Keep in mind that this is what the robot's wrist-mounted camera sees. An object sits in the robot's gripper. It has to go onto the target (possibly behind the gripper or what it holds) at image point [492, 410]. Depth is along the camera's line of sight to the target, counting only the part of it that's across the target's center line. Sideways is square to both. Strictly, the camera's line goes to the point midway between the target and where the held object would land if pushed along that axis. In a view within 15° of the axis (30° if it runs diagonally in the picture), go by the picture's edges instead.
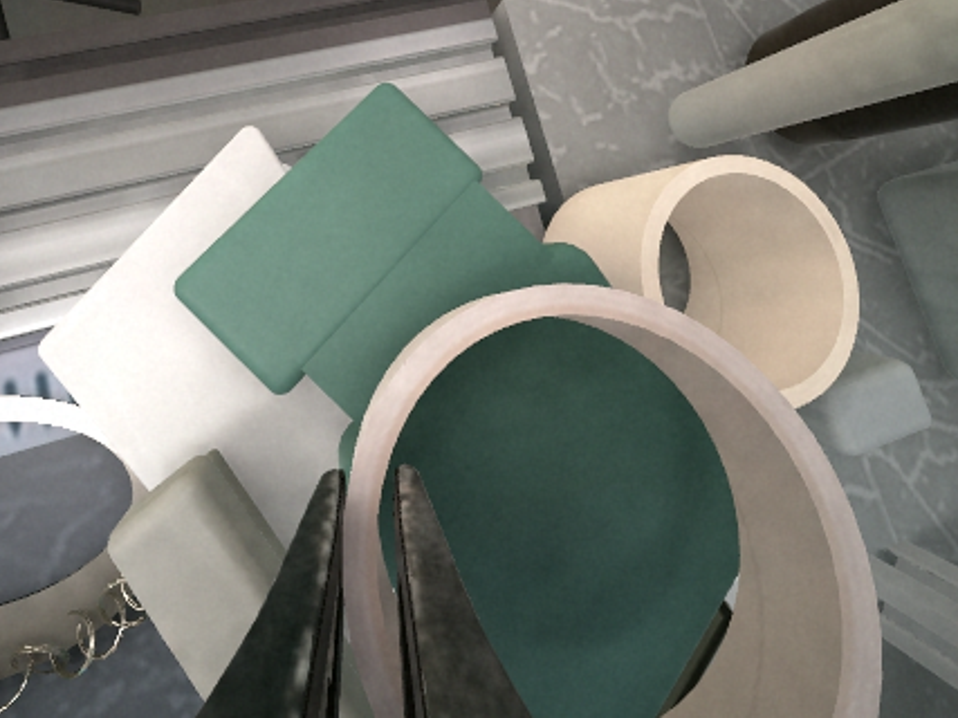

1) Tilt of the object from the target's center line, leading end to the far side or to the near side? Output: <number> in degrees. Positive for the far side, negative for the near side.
11
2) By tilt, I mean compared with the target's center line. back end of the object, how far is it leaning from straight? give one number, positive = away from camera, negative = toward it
-11°
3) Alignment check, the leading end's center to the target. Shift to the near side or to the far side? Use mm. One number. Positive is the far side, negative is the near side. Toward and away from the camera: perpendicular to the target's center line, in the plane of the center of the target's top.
-16.3
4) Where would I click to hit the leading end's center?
(554, 501)
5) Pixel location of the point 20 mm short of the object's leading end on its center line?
(597, 546)
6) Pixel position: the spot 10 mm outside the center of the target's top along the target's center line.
(509, 426)
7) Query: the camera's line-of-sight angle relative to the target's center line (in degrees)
27 deg
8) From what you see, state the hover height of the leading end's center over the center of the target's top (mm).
12.8 mm
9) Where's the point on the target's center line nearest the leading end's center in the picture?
(514, 431)
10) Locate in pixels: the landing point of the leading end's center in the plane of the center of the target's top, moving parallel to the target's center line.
(527, 472)
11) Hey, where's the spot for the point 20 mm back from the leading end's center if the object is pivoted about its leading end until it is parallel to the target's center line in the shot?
(614, 566)
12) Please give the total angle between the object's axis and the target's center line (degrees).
11 deg
